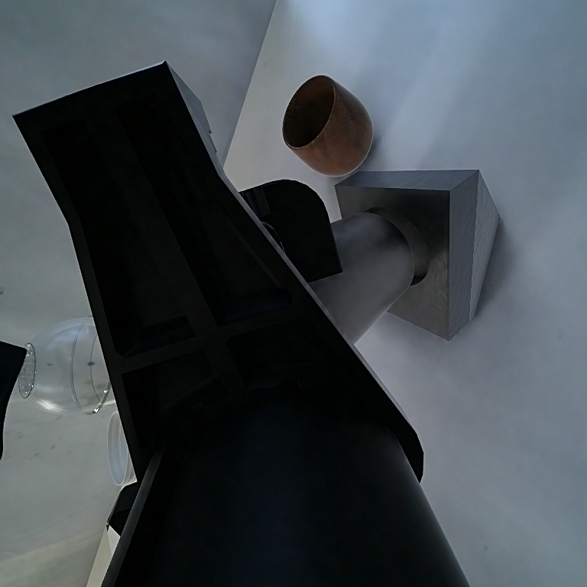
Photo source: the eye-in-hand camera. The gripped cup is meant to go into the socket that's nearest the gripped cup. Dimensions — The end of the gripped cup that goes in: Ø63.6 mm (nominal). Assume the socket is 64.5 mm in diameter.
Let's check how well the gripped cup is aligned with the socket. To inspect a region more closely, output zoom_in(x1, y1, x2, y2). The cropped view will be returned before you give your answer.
zoom_in(280, 130, 500, 350)
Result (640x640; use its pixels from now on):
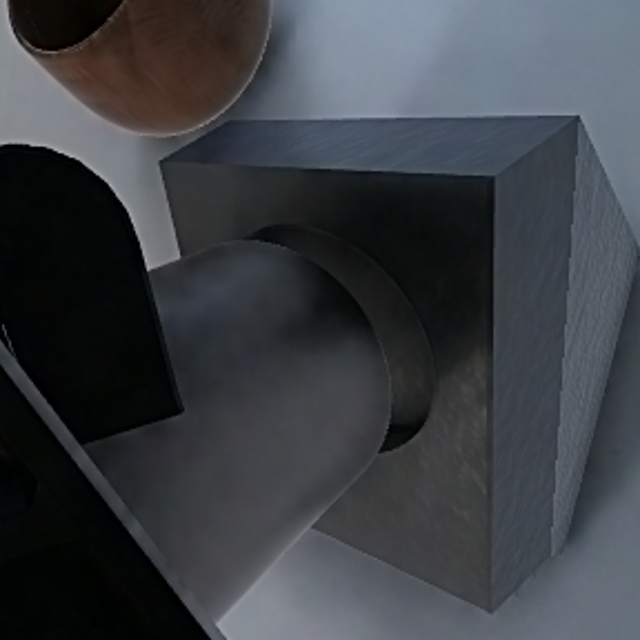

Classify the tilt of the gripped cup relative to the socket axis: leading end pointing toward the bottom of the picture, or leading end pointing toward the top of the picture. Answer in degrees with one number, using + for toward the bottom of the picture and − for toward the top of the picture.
2

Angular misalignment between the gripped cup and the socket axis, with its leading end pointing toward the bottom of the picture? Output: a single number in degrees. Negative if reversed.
2
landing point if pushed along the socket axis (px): [329, 325]
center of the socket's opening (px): [315, 345]
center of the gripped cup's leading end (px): [268, 370]
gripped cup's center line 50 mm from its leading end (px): [116, 469]

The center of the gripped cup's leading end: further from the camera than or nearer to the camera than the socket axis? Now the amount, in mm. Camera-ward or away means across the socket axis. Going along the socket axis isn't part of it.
nearer, 8.6 mm
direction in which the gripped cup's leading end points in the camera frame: [0.75, -0.46, 0.47]

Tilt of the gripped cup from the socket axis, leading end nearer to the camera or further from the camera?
further

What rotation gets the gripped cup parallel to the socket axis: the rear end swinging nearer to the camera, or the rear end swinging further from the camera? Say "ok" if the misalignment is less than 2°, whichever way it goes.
further
